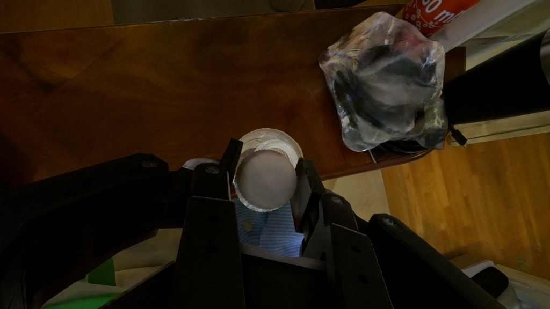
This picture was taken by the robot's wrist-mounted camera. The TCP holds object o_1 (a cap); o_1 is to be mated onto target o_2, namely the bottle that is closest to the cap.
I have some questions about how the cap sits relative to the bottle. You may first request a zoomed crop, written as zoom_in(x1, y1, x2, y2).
zoom_in(150, 100, 310, 260)
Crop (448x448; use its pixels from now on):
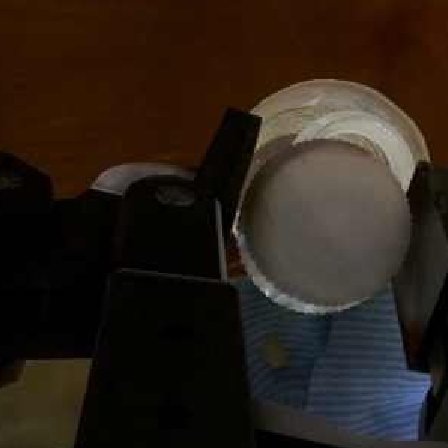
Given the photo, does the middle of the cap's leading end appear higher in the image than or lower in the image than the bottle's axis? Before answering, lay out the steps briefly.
Leading end at (316, 233), bottle at (360, 171)
Gap along the axis ≈ 17.8 mm
Pushed straight on, it lands at (307, 231)
Its miss has a component of 59.9 px down in the image
Scale that way ≈ 4.55 px/mm
Offset = 59.9 / 4.55 = 13.2 mm
So: Lower
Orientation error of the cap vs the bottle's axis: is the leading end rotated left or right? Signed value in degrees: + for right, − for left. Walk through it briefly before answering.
Leading end at (316, 233)
10 mm back along its center line: (325, 223)
If it were straight, that would be at (323, 234)
The difference has a component of 1.9 px right
At about 5.65 px/mm, that's 1.9 / 5.65 = 0.3 mm
Its back end leans asin(0.3 / 10) = 2° that way, so its leading end points left
So: -2
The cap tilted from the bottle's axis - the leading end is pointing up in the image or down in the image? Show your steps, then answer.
Leading end at (316, 233)
10 mm back along its center line: (325, 223)
If it were straight, that would be at (323, 234)
The difference has a component of 10.8 px up in the image
At about 5.7 px/mm, that's 10.8 / 5.7 = 1.9 mm
Its back end leans asin(1.9 / 10) = 11° that way, so its leading end points down in the image
So: Down
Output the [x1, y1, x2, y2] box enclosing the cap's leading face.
[236, 157, 394, 314]
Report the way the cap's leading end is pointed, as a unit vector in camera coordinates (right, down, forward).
[-0.19, 0.28, 0.94]
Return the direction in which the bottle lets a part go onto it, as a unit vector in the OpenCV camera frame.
[-0.16, 0.10, 0.98]
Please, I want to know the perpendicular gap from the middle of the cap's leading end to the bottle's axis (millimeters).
17.6
